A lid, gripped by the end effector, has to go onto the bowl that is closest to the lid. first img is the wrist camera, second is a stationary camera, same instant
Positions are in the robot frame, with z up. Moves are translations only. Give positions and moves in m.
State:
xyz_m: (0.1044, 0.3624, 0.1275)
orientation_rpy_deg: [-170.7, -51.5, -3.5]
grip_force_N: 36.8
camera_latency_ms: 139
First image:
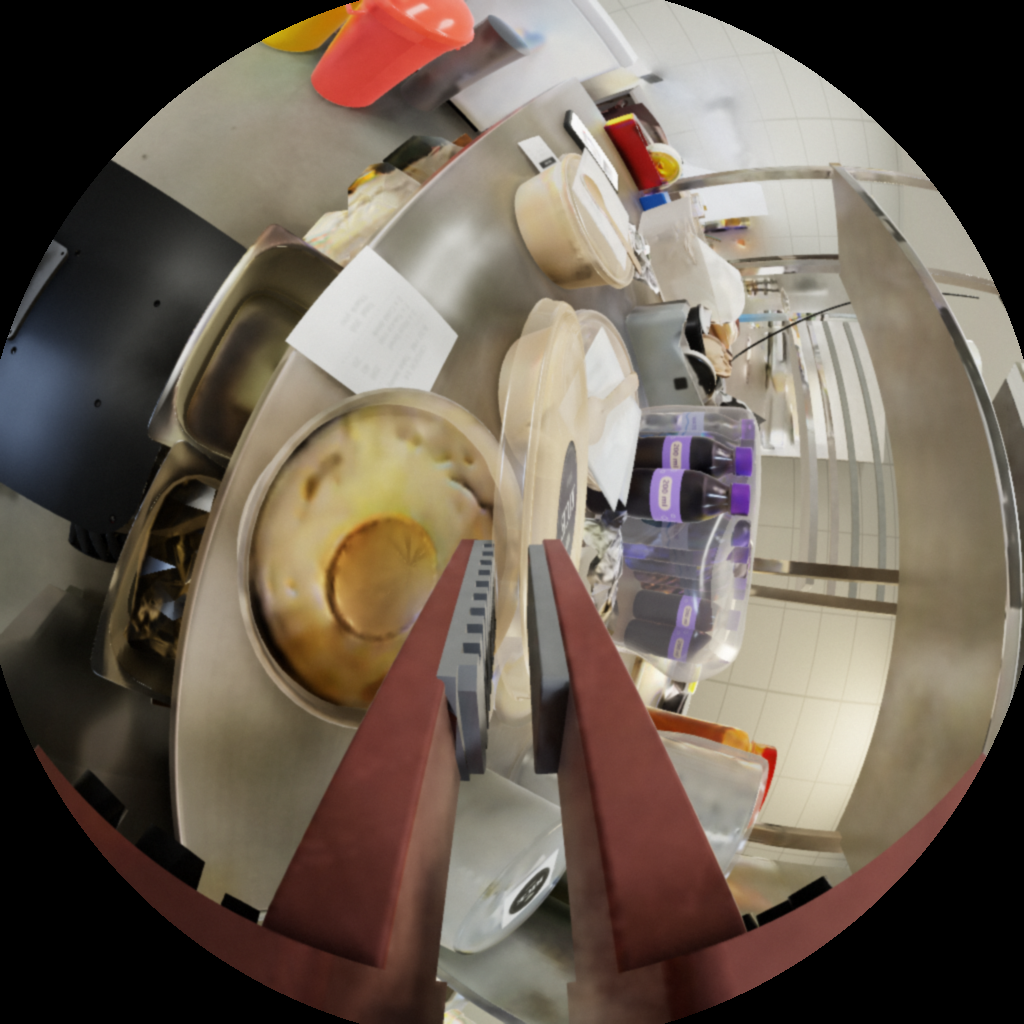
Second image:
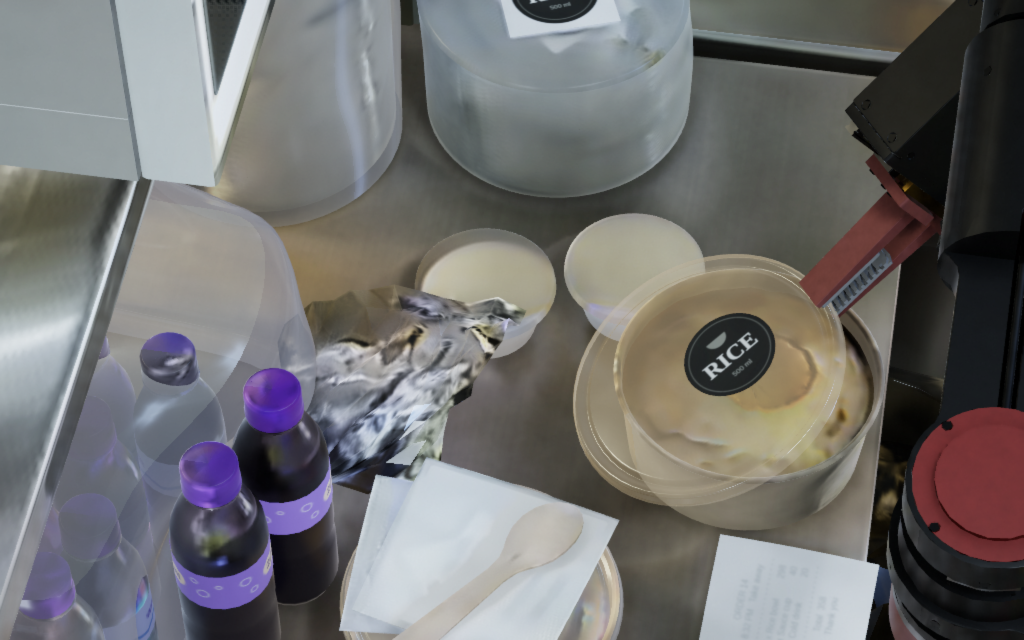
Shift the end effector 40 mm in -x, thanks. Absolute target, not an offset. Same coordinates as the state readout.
(0.0644, 0.3624, 0.1275)
